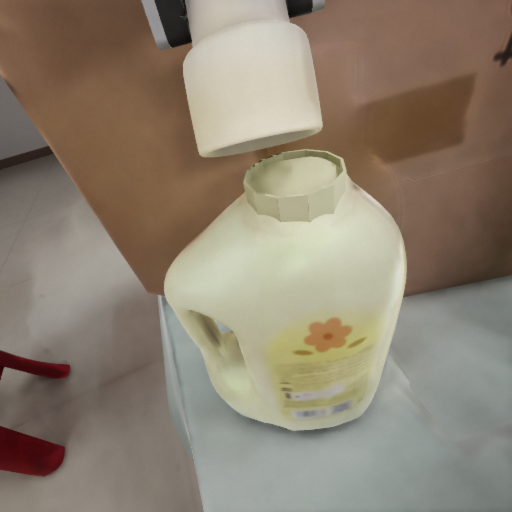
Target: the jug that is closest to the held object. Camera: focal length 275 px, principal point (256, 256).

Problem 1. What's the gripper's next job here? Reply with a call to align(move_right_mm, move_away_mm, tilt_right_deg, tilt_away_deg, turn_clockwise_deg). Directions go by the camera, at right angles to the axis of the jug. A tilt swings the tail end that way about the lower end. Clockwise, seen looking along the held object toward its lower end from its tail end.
align(14.0, 0.5, 2, -24, 0)
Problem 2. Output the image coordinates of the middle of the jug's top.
(293, 170)
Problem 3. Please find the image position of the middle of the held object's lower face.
(260, 145)
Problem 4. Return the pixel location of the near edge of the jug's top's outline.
(298, 196)
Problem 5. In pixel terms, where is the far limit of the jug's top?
(288, 150)
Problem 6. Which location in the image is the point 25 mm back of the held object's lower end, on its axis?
(249, 85)
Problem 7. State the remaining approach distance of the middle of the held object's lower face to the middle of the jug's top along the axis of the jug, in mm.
15.6 mm
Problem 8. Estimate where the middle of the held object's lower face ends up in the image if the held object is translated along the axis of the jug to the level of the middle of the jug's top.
(265, 175)
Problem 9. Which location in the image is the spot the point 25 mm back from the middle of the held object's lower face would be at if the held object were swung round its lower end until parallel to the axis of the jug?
(250, 84)
